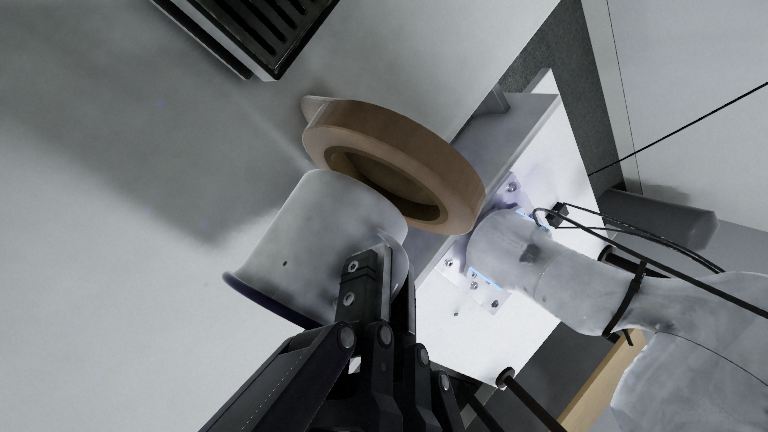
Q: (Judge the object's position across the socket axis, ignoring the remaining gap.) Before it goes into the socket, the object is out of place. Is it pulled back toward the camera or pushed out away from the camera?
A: Pushed out

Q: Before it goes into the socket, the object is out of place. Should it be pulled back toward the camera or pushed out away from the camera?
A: Pulled back

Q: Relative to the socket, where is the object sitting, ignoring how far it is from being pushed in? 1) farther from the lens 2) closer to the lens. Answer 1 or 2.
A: 1

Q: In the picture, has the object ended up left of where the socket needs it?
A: Yes

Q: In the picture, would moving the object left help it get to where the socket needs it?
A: No

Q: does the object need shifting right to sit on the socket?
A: yes

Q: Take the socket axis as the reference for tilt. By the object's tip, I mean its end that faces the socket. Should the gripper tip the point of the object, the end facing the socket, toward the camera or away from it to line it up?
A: Toward the camera
